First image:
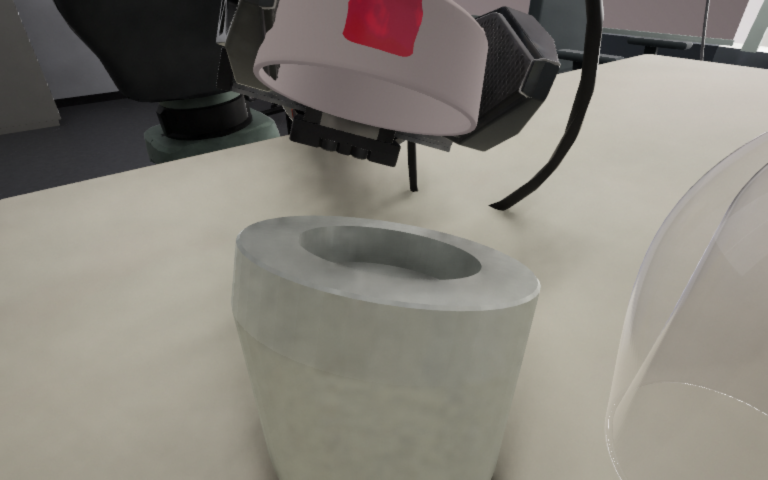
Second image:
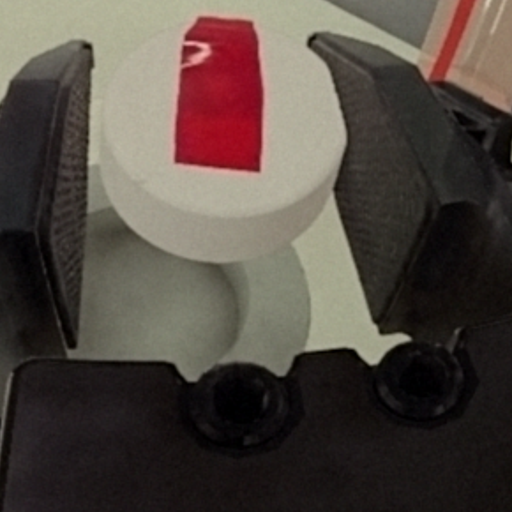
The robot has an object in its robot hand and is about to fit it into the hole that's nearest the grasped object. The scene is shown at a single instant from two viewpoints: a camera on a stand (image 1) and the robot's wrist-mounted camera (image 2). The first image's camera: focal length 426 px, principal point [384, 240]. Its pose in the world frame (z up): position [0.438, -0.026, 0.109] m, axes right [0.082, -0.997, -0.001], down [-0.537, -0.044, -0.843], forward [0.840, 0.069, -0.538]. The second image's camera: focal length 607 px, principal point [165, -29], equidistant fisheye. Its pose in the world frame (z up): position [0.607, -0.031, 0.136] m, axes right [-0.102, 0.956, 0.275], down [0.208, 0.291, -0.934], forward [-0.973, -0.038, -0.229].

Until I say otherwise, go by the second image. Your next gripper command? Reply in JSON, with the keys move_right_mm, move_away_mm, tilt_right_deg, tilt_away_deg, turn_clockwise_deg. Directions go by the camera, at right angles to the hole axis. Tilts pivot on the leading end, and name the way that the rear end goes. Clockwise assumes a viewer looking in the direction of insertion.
{"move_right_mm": -8.1, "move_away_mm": -13.0, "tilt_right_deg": 4, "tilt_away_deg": 8, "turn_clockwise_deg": 0}

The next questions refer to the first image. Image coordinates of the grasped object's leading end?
[366, 106]

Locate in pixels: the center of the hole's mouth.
[389, 248]

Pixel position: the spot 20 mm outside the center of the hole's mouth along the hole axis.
[404, 159]

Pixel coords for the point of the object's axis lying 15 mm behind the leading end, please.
[384, 22]

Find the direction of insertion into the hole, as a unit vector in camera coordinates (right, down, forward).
[-0.15, 0.96, 0.23]

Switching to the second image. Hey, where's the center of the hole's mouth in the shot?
[143, 288]

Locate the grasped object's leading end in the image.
[219, 154]

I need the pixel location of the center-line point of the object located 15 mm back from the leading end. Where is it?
[227, 100]

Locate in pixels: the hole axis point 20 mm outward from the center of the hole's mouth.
[152, 234]

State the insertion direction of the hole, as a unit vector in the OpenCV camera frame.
[-0.10, 0.84, 0.54]

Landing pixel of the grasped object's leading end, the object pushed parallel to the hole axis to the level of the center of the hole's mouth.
[196, 242]

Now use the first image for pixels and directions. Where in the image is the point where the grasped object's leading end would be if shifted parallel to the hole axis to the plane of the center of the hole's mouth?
[345, 256]

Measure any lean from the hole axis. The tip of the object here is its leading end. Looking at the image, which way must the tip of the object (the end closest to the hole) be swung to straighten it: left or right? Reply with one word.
right
